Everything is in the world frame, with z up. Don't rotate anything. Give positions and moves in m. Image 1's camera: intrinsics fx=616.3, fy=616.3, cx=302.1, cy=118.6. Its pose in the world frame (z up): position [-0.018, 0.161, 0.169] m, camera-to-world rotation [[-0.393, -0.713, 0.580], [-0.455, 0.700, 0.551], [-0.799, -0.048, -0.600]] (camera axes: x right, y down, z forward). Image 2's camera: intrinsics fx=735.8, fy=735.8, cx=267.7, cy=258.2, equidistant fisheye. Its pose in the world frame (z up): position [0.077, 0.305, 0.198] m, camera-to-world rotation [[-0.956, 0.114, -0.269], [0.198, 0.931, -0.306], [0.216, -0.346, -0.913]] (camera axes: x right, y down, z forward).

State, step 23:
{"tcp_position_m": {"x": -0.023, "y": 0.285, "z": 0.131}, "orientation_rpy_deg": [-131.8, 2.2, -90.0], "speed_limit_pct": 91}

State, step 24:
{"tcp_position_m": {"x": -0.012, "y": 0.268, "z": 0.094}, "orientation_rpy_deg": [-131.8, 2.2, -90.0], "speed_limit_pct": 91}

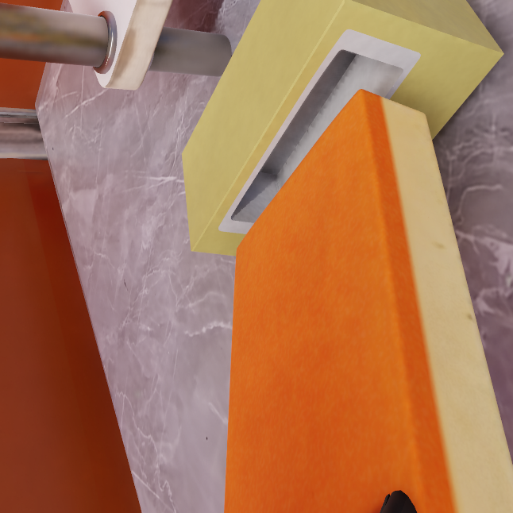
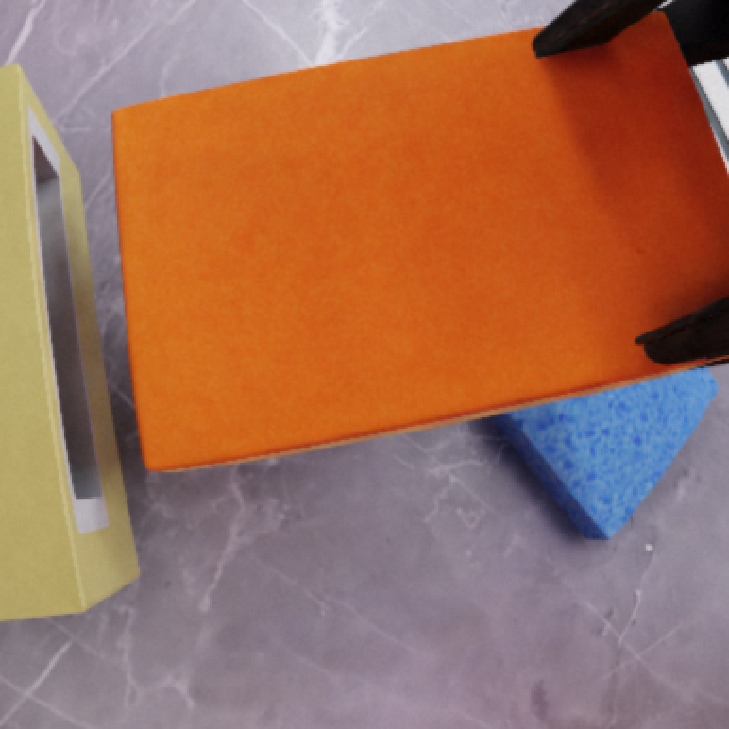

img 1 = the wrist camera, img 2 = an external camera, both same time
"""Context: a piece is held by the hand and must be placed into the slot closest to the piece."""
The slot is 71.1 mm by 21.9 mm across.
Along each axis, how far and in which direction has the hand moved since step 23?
{"x": 0.011, "y": -0.017, "z": -0.037}
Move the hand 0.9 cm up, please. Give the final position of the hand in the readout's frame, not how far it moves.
{"x": -0.012, "y": 0.268, "z": 0.103}
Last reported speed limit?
91%
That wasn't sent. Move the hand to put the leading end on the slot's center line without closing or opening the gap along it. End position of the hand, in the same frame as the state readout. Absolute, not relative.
{"x": -0.012, "y": 0.270, "z": 0.093}
